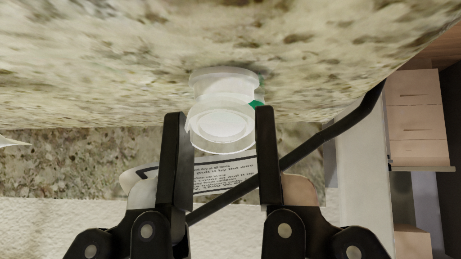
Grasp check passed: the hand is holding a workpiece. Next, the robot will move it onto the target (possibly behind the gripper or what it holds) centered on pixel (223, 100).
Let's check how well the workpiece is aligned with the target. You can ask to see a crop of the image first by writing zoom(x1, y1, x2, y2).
zoom(160, 50, 270, 160)
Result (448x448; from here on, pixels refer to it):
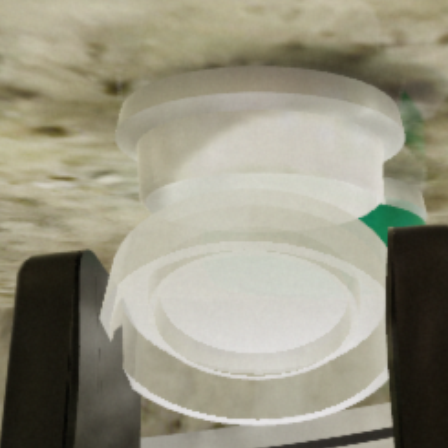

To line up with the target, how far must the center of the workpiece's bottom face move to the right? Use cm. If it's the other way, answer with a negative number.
+0.06

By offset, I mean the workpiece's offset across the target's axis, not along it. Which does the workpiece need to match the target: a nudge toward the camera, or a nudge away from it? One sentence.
It needs a nudge away from the camera.

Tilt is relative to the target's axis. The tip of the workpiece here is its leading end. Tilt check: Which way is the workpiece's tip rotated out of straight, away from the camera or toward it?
The tip is rotated 28° away from the camera.

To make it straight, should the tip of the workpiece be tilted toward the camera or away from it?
The tip should be tilted 28° toward the camera.

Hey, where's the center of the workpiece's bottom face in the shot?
[254, 290]

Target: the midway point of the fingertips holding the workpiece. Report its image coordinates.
[251, 272]

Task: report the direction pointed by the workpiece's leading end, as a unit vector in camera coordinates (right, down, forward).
[0.01, -0.81, 0.59]

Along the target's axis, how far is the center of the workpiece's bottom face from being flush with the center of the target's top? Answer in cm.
1.00 cm

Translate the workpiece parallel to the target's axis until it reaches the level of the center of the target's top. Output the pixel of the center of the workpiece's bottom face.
[255, 200]
